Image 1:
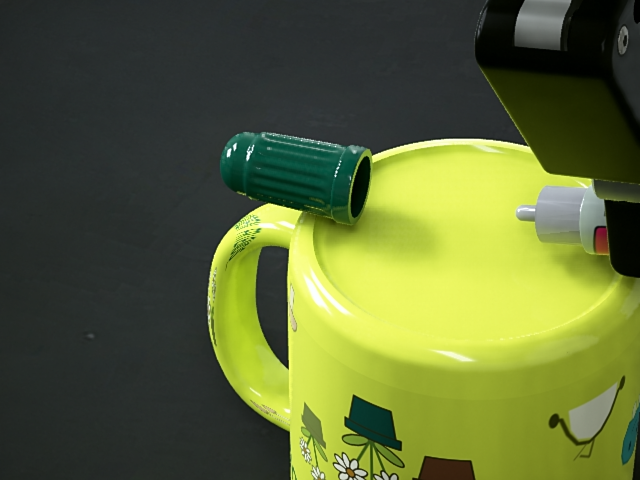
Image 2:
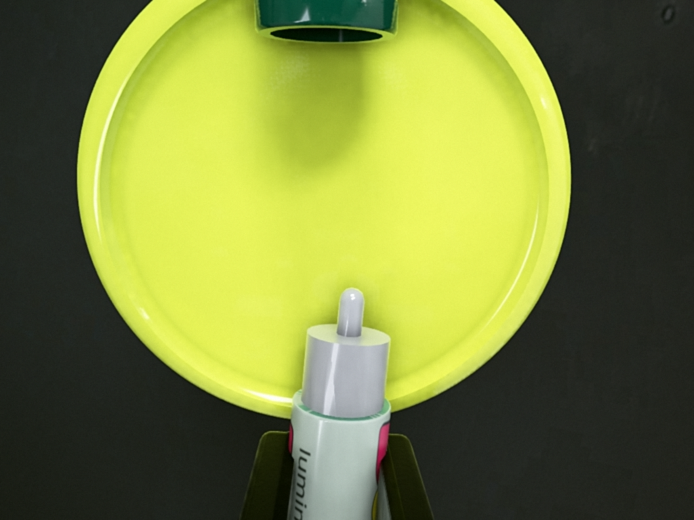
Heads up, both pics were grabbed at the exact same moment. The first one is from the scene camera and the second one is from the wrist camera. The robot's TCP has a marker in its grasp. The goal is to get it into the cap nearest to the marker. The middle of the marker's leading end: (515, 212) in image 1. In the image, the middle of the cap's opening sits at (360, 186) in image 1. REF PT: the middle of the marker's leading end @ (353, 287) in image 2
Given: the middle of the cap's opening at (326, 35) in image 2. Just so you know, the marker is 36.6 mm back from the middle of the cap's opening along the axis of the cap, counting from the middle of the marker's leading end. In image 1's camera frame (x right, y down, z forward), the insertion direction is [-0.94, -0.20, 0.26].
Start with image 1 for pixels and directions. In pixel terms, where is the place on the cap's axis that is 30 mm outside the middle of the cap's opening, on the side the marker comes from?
(483, 212)

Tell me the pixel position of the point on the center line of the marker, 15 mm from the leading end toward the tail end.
(576, 216)

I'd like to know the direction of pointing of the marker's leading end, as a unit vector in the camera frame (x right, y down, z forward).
[-0.89, -0.06, 0.45]

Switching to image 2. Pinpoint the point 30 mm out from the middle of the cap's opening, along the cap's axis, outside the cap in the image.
(326, 251)

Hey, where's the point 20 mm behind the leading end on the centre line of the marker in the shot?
(342, 408)

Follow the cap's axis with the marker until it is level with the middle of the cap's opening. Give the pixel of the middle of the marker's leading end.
(358, 37)

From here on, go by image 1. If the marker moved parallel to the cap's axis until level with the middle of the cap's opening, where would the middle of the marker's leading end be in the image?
(366, 181)

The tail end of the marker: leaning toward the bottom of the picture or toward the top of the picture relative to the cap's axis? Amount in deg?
8° up

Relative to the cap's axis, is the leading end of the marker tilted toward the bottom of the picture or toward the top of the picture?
Down

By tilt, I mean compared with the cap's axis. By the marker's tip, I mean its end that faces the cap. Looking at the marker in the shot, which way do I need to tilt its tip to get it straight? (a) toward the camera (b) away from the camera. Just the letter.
a

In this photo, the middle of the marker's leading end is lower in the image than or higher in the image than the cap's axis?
Higher

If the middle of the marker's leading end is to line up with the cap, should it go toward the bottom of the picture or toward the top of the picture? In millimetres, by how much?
1 mm down

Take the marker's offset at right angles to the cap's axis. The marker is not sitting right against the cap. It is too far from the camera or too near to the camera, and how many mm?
Too far from the camera, by 4 mm.

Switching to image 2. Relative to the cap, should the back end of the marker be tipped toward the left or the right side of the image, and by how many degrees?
Toward the right side, 4 degrees

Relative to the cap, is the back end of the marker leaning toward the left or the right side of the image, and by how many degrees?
Toward the left side, 4 degrees

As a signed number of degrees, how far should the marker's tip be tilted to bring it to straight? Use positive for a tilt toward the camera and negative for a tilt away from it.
+14°

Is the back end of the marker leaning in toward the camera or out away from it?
toward
